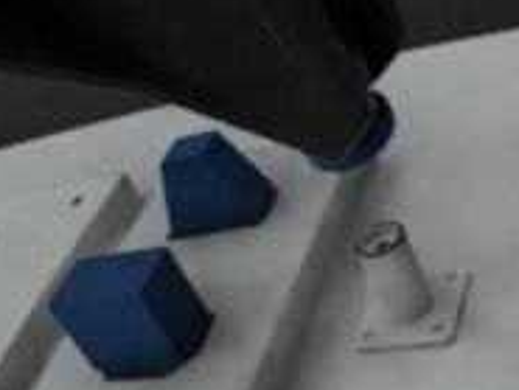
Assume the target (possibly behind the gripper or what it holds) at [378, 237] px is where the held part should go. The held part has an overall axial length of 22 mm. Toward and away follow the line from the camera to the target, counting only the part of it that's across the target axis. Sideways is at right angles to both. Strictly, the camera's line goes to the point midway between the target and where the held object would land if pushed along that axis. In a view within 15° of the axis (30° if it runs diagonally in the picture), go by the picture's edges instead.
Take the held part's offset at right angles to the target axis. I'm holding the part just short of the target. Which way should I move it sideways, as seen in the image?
Left.
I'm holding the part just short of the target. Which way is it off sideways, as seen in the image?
Right.
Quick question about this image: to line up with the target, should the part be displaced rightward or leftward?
It should be displaced leftward.
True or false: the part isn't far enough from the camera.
True
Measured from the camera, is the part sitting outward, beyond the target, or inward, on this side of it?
Inward
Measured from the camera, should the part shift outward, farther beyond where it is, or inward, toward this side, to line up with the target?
Outward
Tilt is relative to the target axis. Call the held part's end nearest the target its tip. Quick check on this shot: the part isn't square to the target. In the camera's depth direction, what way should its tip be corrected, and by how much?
Toward the camera, 11°
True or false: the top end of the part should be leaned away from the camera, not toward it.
True
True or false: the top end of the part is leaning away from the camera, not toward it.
False
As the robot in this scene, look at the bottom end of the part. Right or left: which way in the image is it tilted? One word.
right
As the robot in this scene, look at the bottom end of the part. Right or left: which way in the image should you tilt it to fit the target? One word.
left
